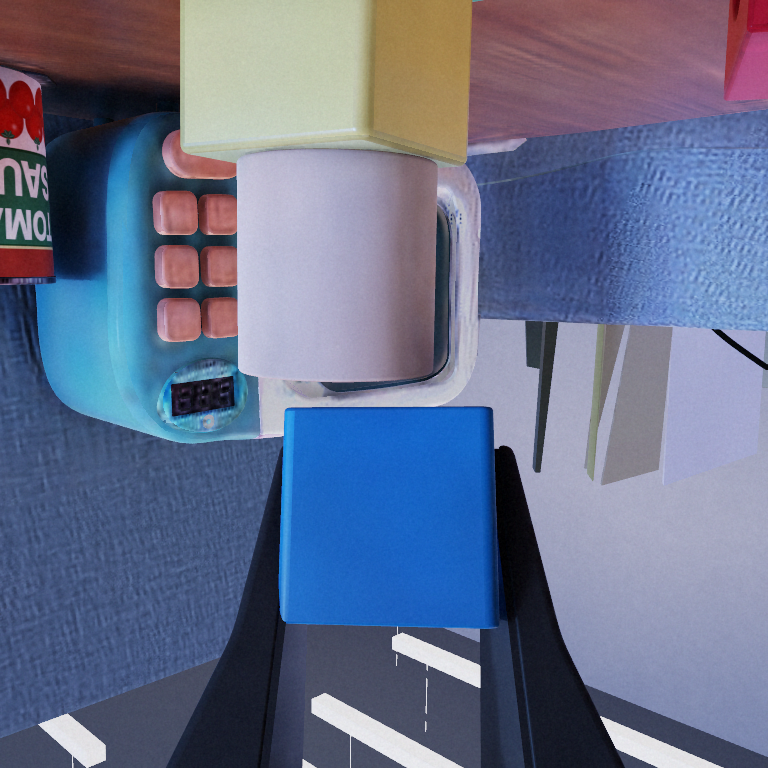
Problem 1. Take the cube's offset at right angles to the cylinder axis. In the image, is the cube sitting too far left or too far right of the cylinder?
Right
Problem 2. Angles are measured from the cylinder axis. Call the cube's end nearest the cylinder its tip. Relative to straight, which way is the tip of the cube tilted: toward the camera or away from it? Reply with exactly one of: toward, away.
away
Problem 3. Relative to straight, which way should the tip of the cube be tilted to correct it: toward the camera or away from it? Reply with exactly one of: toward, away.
toward
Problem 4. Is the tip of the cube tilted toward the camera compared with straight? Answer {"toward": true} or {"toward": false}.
{"toward": false}
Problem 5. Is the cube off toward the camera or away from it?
away
